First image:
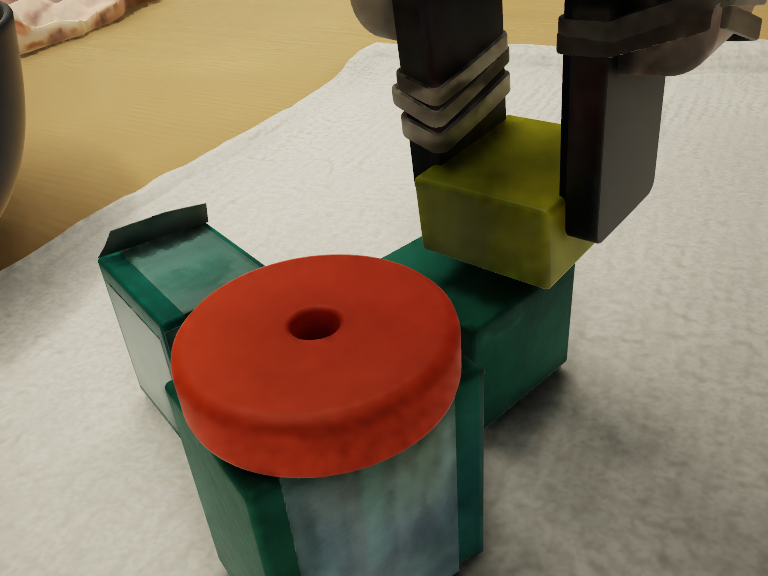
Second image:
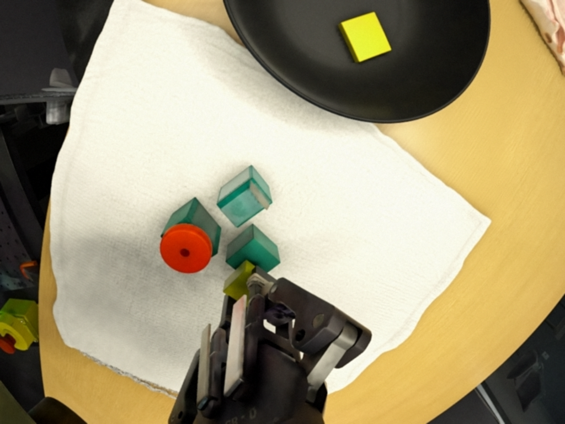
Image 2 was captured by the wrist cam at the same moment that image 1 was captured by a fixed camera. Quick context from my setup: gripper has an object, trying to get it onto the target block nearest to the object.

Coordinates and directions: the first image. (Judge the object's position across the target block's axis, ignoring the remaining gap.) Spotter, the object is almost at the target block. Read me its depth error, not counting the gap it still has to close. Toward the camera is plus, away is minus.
+1.4 mm

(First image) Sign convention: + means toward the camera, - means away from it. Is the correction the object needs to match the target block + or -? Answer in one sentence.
The correction is -.

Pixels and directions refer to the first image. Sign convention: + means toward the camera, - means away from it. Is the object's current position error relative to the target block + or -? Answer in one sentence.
The error is +.

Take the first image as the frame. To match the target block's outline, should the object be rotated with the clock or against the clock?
with

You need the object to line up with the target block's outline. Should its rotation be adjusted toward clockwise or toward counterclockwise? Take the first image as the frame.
It should be adjusted toward clockwise.

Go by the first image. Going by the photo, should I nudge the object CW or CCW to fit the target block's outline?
Nudge it 5° CW.

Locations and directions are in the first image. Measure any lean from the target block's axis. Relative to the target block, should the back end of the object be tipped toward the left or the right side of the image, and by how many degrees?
Toward the right side, 4 degrees

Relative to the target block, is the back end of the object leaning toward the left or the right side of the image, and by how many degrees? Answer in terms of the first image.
Toward the left side, 4 degrees

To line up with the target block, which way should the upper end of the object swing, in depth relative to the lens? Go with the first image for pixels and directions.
Away from the lens

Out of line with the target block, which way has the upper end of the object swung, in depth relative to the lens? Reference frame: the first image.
Toward the lens

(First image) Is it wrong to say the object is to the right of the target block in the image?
No

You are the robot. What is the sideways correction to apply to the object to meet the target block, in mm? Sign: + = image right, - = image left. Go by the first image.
-11.6 mm
